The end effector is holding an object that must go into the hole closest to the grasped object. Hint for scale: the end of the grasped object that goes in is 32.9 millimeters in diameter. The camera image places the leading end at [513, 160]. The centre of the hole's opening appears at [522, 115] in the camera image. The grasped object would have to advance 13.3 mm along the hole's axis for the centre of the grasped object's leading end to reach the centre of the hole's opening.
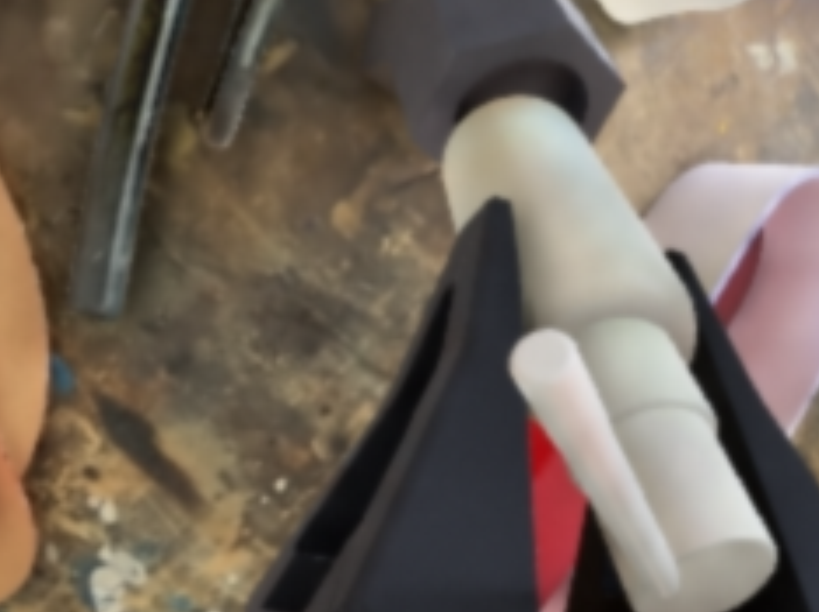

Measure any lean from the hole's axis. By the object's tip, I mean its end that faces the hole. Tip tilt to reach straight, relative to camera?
19.2° toward the camera.
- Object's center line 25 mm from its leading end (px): [536, 211]
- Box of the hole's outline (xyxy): [454, 58, 588, 167]
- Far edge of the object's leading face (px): [538, 215]
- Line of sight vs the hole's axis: 43.4°
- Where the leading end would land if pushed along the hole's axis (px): [497, 123]
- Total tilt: 19.3°
